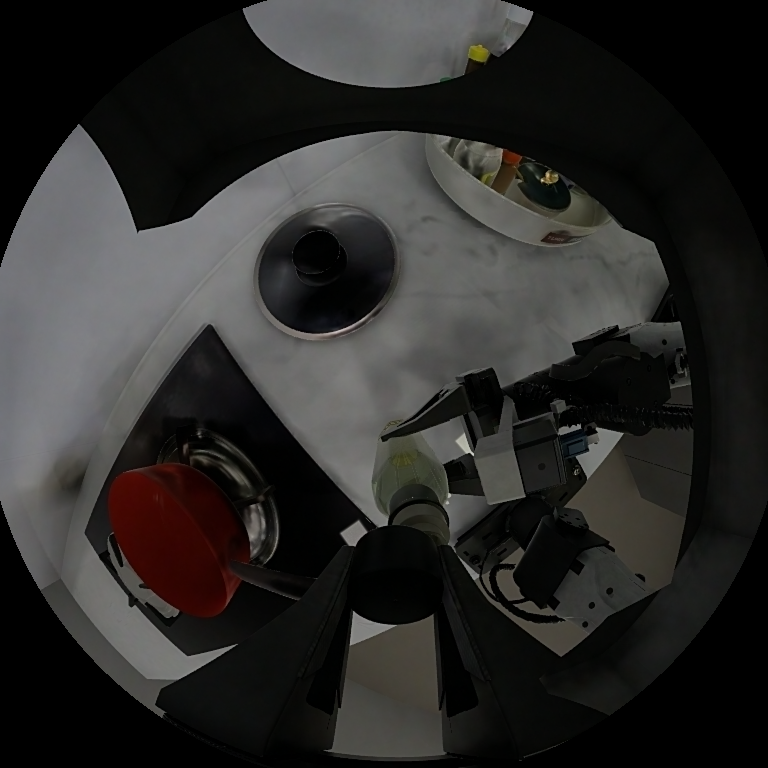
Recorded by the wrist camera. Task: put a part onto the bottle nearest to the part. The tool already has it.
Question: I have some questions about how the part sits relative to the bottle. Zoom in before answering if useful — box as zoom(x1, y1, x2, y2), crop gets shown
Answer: zoom(310, 490, 470, 650)
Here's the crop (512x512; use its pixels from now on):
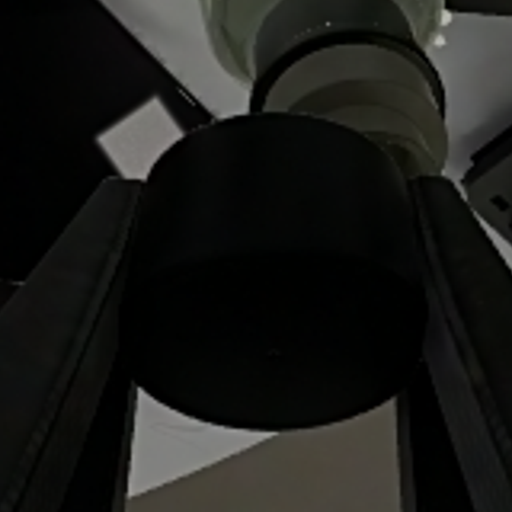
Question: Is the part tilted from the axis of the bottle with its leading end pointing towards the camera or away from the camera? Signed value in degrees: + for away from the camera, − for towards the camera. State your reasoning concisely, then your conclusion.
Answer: If it were straight, the part would be seen about 36° from end-on
It's seen about 43° from end-on
Its tail end leans 43 - 36 = 7° away from the camera, so its leading end points towards the camera
Answer: -7
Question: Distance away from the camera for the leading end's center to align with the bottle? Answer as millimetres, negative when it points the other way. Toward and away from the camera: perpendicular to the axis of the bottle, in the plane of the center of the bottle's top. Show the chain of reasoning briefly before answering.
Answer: Leading end at (274, 211), bottle at (364, 195)
Gap along the axis ≈ 7.9 mm
Pushed straight on, it lands at (273, 174)
Its miss has a component of 30.7 px towards the camera
Scale that way ≈ 6.39 px/mm
Offset = 30.7 / 6.39 = 4.8 mm
Answer: 4.8
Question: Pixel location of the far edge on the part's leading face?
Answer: (287, 295)
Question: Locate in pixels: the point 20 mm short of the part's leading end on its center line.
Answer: (273, 340)
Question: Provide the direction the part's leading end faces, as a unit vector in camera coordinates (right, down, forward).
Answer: [0.03, -0.12, 0.99]
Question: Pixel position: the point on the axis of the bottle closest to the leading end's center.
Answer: (371, 231)
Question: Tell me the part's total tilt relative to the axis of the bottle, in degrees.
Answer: 7 degrees
